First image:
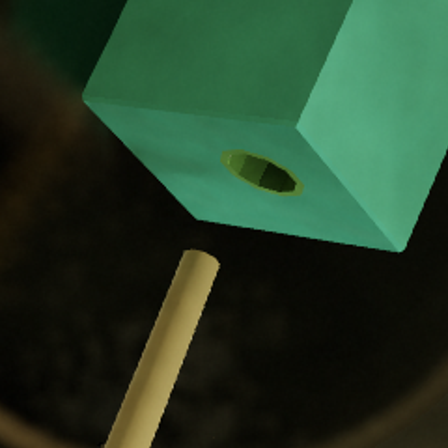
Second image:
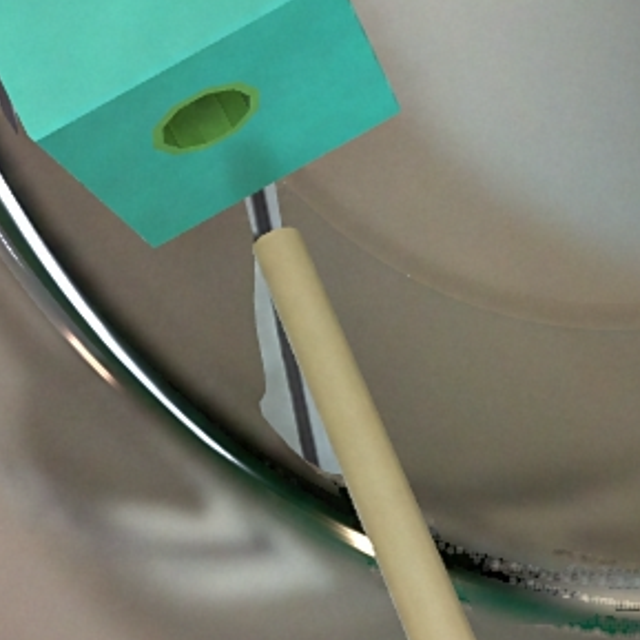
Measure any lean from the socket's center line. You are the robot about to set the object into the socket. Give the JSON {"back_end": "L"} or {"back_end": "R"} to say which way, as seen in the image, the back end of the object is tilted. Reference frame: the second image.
{"back_end": "L"}

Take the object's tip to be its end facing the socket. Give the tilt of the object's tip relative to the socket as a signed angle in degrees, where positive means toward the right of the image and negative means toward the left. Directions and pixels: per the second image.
+5°

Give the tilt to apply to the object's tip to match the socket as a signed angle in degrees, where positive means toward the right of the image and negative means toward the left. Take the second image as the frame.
-5°

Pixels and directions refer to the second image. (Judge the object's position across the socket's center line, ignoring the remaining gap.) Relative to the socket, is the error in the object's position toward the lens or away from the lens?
Away from the lens

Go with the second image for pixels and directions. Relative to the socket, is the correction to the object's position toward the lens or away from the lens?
Toward the lens

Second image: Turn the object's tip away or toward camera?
toward

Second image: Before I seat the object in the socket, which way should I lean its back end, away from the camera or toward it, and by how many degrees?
Away from the camera, by 6 degrees.
